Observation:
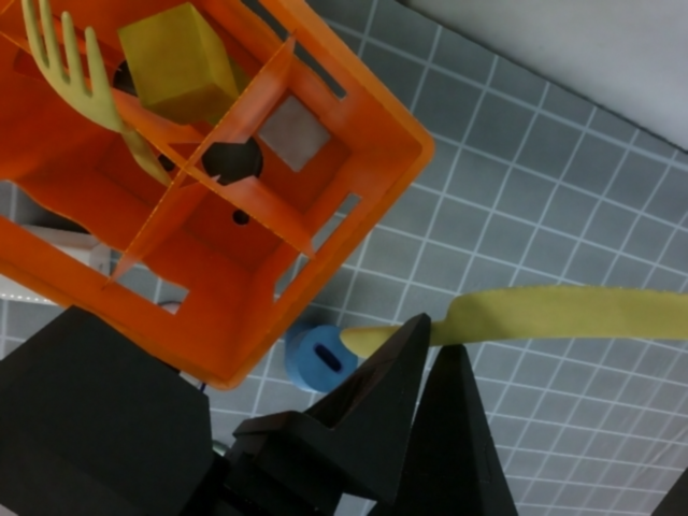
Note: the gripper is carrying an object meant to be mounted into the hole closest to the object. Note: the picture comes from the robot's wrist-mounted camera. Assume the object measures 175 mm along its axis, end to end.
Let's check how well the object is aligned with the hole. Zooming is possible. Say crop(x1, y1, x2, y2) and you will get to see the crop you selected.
crop(300, 300, 410, 410)
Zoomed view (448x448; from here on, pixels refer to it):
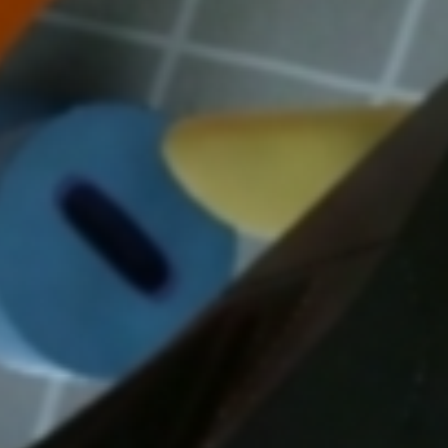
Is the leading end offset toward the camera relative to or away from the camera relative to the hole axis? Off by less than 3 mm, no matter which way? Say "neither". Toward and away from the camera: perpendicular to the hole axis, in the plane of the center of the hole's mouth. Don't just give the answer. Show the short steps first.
Leading end at (192, 181), hole at (116, 237)
Gap along the axis ≈ 30.2 mm
Pushed straight in, it lands at (122, 195)
Its miss has a component of 11.9 px away from the camera
Scale that way ≈ 5.42 px/mm
Offset = 11.9 / 5.42 = 2.2 mm
Answer: neither
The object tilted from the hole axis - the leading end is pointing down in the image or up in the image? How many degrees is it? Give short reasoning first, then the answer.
Leading end at (192, 181)
30 mm back along its center line: (289, 168)
If it were straight, that would be at (280, 164)
The difference has a component of 6.0 px down in the image
At about 7.56 px/mm, that's 6.0 / 7.56 = 0.8 mm
Its tail end leans asin(0.8 / 30) = 2° that way, so its leading end points up in the image
Answer: Up, 2 deg
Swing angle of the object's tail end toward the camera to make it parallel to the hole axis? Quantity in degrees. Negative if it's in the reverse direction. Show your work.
If it were straight, the object would be seen about 24° from end-on
It's seen about 27° from end-on
Its tail end leans 27 - 24 = 3° away from the camera, so its leading end points toward the camera
Answer: +3
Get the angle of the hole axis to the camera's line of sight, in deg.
21 deg
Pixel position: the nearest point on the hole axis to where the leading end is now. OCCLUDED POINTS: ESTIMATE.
(186, 228)
